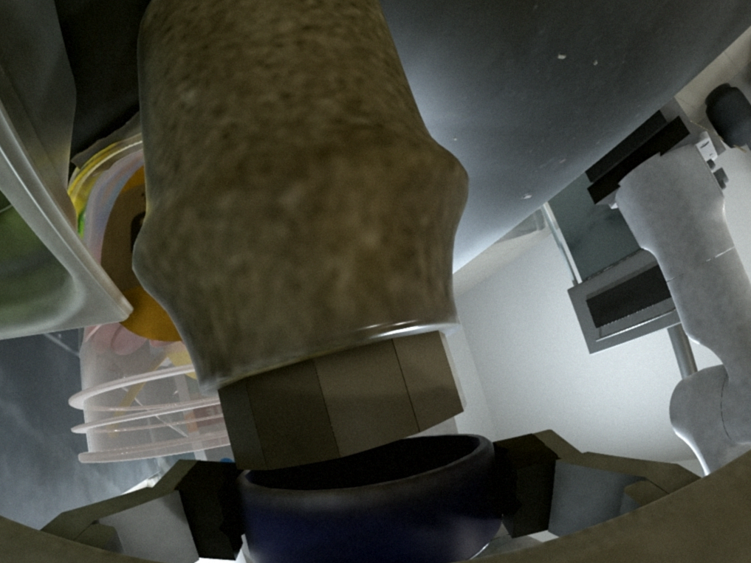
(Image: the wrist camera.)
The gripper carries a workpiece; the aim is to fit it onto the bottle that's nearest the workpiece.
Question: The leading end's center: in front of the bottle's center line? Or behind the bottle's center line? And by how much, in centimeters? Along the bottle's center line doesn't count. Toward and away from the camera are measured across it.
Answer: Hard to tell from this view: probably between 0.20 cm behind and 1.20 cm behind. A closer look or another angle would help.

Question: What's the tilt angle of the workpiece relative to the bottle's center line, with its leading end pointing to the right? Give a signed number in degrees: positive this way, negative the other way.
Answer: 7

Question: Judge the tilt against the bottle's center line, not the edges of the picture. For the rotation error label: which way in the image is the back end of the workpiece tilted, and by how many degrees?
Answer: Left, 7°

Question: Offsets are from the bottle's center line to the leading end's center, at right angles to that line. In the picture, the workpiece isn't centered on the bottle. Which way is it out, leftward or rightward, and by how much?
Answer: Rightward, 0.7 mm

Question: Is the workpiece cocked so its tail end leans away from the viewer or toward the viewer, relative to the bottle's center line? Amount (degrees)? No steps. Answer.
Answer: Away, 1°

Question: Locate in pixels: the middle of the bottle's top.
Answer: (353, 437)

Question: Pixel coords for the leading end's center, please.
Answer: (363, 459)

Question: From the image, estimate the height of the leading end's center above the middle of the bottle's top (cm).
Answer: 0.57 cm

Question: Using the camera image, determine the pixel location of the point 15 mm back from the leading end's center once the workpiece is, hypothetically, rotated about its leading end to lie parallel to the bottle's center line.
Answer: (381, 518)

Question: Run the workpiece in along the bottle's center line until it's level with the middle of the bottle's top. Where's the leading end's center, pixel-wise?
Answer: (356, 435)
